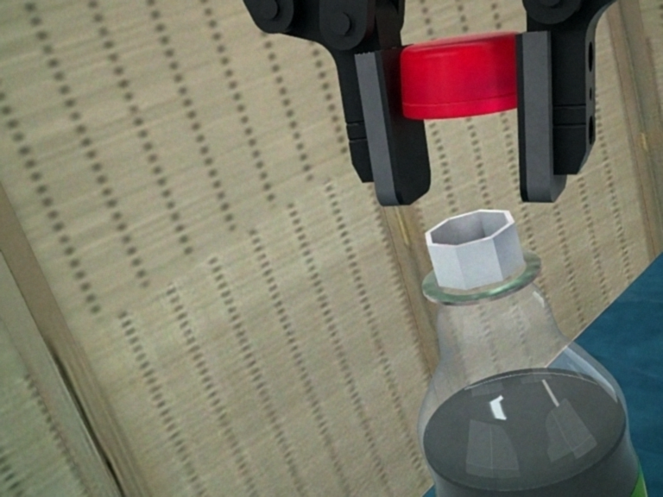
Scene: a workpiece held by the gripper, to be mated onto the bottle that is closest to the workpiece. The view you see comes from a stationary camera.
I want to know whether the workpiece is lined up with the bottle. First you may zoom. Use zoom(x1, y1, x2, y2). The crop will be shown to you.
zoom(293, 0, 663, 370)
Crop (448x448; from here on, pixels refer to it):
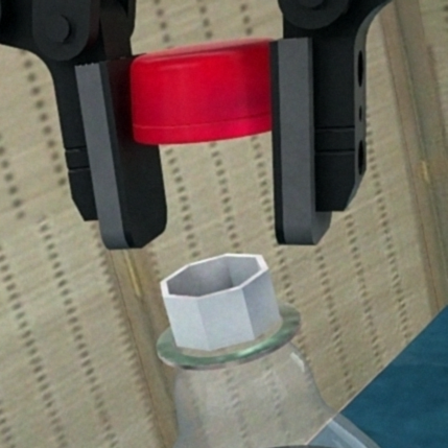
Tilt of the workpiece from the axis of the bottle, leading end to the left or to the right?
left
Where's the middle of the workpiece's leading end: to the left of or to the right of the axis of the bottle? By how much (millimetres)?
7.2 mm right
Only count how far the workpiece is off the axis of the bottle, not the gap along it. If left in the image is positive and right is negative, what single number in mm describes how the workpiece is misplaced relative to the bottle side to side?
-7.2 mm
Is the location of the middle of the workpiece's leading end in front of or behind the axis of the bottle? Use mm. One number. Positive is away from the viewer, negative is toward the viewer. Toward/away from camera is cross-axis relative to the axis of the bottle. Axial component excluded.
-11.9
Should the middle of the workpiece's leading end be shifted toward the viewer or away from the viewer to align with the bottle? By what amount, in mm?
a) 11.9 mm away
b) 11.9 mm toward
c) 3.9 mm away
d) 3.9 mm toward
a
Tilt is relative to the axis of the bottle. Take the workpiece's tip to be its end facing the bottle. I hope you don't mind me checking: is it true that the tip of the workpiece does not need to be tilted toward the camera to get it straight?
Yes
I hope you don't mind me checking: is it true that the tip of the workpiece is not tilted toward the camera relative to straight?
No
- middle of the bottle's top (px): (212, 275)
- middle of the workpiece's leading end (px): (211, 130)
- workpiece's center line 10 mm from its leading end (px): (207, 78)
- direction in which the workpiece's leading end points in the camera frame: [0.14, 0.95, 0.28]
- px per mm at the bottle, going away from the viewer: 1.6
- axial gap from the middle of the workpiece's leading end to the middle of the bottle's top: 34.1 mm
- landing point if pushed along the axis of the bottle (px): (250, 286)
